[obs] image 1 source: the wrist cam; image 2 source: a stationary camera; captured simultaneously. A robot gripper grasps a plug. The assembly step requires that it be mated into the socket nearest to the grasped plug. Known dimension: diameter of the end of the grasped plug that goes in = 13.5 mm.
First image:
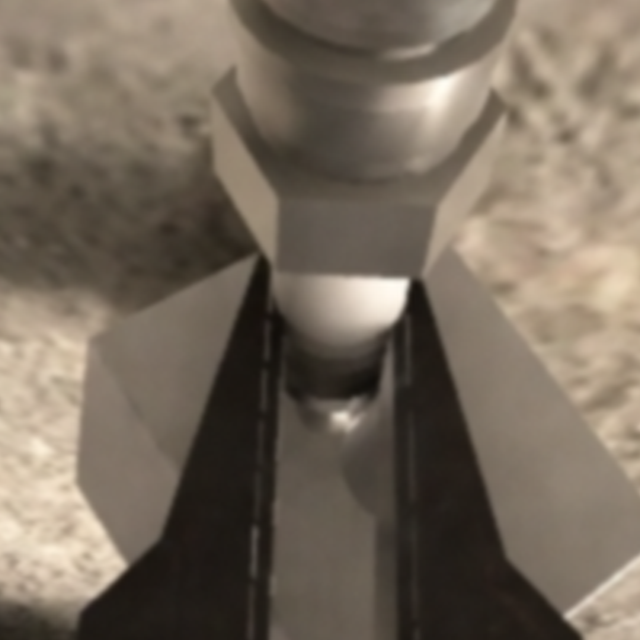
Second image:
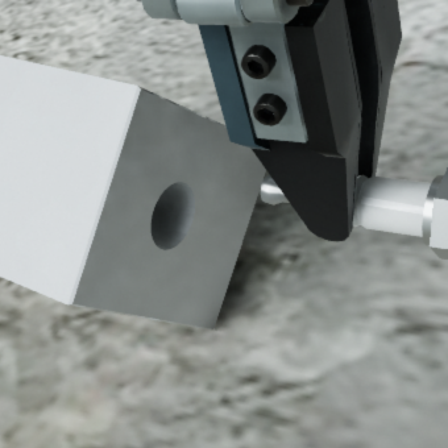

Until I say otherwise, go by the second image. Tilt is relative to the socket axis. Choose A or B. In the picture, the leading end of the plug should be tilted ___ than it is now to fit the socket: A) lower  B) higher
B
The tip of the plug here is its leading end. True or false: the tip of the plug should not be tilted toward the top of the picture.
False
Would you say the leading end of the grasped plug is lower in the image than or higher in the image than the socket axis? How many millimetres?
Higher, 11.1 mm
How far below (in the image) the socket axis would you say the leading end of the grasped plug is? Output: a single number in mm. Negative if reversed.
-11.1
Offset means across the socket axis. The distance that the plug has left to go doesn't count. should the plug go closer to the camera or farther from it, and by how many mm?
closer to the camera, 6.4 mm
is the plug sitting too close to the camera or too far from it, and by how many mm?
too far from the camera, 6.4 mm
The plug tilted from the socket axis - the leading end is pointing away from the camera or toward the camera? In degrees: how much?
Toward, 8°
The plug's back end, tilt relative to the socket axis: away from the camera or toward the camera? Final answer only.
Away
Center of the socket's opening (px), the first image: x=406, y=463
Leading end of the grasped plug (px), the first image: x=326, y=408
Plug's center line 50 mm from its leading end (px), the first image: x=367, y=29
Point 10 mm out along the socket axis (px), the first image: x=434, y=428
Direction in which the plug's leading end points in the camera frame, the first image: [-0.08, 0.47, 0.88]
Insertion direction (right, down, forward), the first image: [-0.27, 0.43, 0.86]
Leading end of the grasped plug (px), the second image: x=266, y=188
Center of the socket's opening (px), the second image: x=173, y=216
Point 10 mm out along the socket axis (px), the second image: x=211, y=228
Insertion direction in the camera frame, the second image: [-0.70, -0.28, 0.66]
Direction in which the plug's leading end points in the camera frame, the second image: [-0.81, -0.16, 0.56]
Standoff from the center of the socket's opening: 15.8 mm
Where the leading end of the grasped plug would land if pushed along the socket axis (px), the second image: x=205, y=171
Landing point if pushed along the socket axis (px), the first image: x=292, y=467
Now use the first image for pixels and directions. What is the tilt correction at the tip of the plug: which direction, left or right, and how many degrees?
Left, 11°
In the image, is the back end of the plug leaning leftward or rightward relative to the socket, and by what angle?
Leftward, 11°
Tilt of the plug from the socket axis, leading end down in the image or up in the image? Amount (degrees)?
Down, 1°
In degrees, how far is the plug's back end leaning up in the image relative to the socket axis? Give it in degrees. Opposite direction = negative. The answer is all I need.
1
